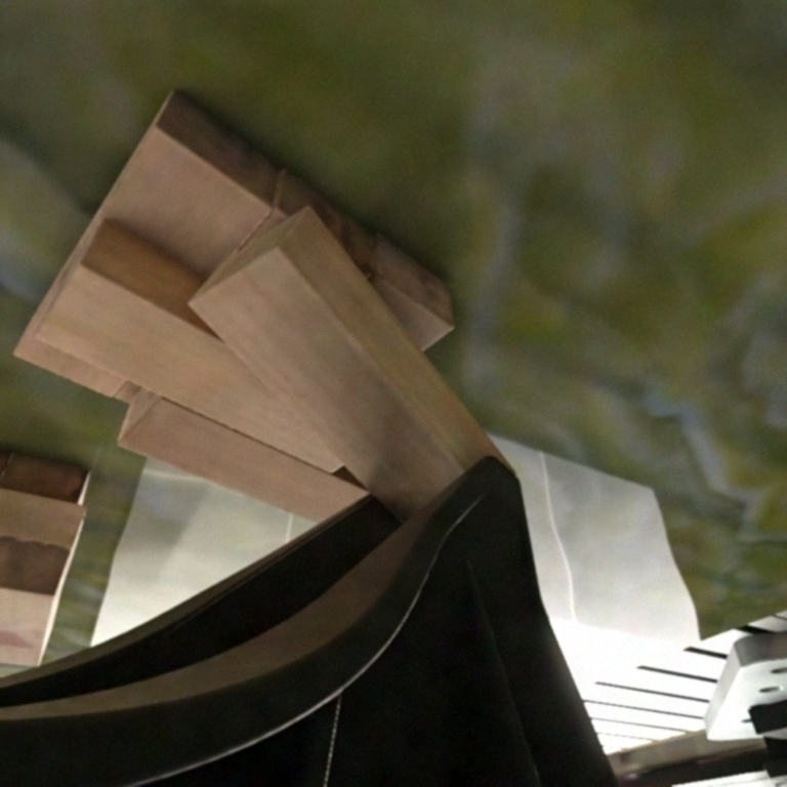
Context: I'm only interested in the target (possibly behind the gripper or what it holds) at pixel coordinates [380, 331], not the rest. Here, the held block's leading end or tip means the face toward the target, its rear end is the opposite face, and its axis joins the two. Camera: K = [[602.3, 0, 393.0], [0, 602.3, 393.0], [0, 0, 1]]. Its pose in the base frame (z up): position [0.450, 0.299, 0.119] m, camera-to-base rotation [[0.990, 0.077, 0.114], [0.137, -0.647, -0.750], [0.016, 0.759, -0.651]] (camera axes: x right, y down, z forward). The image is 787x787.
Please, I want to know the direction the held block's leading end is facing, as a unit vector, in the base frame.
[0.27, -0.06, -0.96]

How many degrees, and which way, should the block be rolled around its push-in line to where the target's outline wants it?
10° counterclockwise.

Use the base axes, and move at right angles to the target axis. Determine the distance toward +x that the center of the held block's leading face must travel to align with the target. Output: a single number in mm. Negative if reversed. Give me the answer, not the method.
0.1

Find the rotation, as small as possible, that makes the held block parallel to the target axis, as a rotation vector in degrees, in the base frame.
[3, 16, 0]

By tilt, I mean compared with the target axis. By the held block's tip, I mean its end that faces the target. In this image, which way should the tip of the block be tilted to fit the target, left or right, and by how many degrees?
Left, 15 degrees

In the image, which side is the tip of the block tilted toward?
Right

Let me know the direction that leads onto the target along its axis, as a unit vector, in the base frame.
[0.00, 0.00, -1.00]

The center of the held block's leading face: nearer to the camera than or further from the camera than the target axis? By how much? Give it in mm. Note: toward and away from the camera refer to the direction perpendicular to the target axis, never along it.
Nearer, 2.3 mm

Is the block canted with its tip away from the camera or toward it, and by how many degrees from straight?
Tip away from the camera, 5°

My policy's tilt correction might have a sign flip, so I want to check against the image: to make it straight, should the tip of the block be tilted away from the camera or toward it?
The tip should be tilted toward the camera.

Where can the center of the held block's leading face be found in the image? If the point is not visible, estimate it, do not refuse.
(381,375)

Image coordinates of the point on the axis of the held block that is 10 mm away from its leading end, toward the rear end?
(368,407)

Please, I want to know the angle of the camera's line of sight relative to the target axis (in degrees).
43 deg

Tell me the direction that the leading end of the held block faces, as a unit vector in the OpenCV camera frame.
[0.25, -0.67, 0.70]

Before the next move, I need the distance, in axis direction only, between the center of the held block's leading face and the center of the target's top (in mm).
15.7 mm

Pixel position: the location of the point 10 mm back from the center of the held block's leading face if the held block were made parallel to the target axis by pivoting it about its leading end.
(381,411)

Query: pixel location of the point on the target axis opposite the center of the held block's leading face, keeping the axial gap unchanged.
(381,382)

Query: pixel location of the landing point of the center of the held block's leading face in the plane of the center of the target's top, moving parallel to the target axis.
(381,324)

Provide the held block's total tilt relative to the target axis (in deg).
16 deg
